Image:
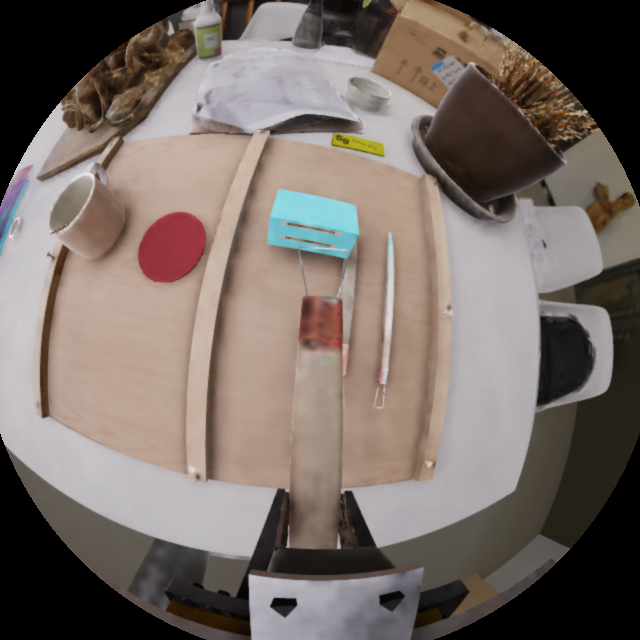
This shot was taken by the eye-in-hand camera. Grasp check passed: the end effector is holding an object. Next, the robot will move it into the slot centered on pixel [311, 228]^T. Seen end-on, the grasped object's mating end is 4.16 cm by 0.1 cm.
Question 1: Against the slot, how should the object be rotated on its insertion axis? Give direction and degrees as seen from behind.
Clockwise 10°
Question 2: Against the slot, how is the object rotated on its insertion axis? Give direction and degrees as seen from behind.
Anticlockwise 10°
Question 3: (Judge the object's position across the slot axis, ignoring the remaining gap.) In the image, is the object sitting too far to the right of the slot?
Yes
